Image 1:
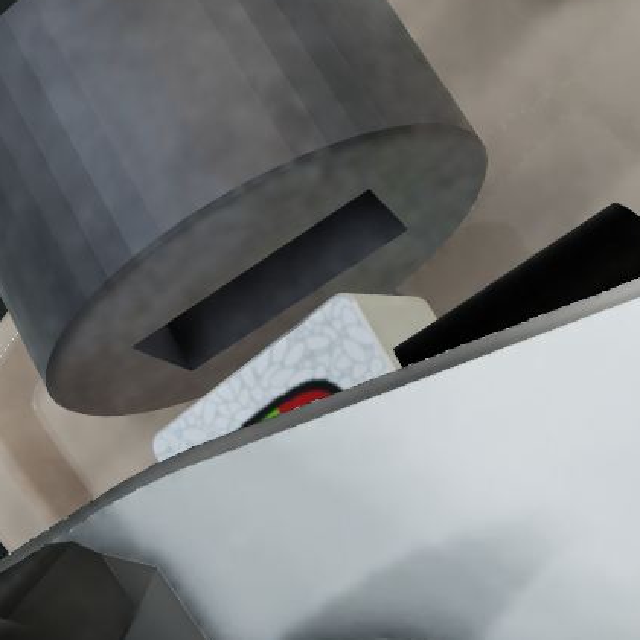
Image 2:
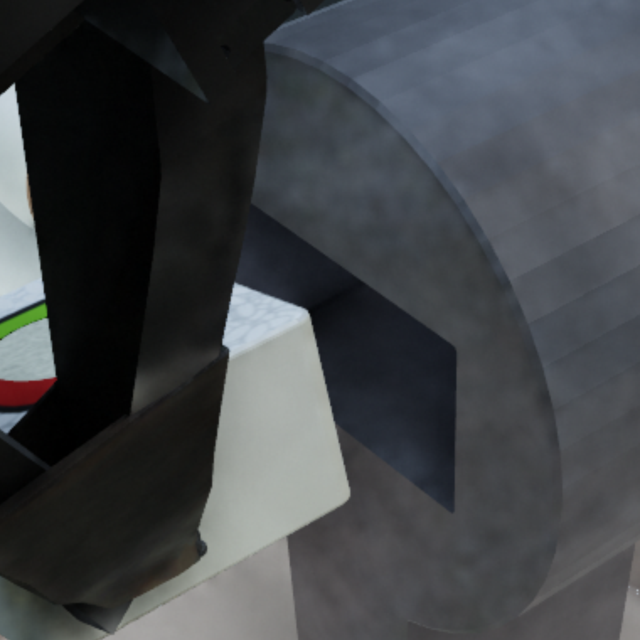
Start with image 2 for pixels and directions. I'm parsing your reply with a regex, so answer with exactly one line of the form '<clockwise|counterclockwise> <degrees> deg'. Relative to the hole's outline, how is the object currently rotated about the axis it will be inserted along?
counterclockwise 16 deg
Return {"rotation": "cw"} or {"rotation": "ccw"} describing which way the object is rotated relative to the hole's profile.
{"rotation": "ccw"}
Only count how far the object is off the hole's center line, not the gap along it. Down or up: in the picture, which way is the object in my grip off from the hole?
up
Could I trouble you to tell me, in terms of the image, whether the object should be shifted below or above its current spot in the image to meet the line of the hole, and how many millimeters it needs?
Below, 3.4 mm
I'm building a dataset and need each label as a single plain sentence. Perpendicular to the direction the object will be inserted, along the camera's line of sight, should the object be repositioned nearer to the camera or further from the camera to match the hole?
It should be repositioned nearer to the camera.
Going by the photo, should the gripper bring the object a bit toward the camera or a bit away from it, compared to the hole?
A bit toward the camera, 2.7 mm.
